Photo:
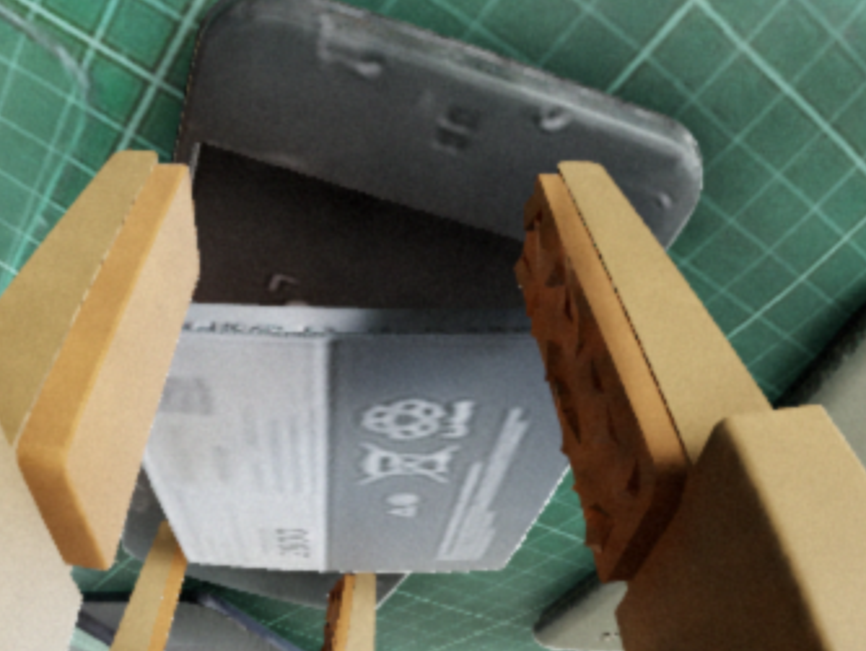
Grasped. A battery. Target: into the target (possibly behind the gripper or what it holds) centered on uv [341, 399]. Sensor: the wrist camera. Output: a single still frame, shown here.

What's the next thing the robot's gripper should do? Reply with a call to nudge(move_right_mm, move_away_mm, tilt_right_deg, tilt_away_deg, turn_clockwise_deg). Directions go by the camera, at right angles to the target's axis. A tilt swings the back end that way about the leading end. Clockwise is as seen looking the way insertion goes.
nudge(-3.3, 4.4, -6, -7, 14)
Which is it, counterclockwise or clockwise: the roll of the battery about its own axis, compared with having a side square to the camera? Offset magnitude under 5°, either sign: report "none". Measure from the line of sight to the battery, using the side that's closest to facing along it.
none
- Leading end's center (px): [354, 468]
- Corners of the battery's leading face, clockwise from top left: [87, 285], [641, 303], [502, 553], [189, 544]
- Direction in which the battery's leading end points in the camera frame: [0.01, -0.64, 0.77]
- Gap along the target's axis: 1.60 cm
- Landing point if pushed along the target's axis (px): [364, 384]
